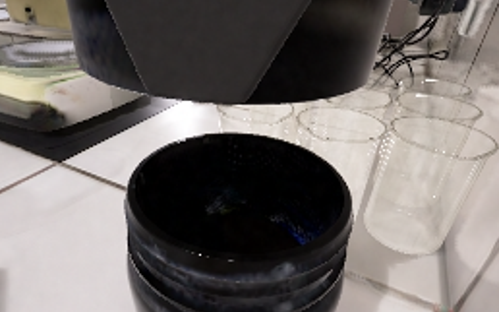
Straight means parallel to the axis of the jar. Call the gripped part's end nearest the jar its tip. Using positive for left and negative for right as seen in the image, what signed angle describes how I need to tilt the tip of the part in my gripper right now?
-2°
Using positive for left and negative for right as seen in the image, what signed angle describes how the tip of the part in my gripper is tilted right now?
2°
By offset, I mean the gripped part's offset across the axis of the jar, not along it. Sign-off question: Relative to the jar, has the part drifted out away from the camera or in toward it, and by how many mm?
Out away from the camera, 7.7 mm
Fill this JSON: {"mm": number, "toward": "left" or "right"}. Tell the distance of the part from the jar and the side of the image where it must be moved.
{"mm": 4.7, "toward": "right"}
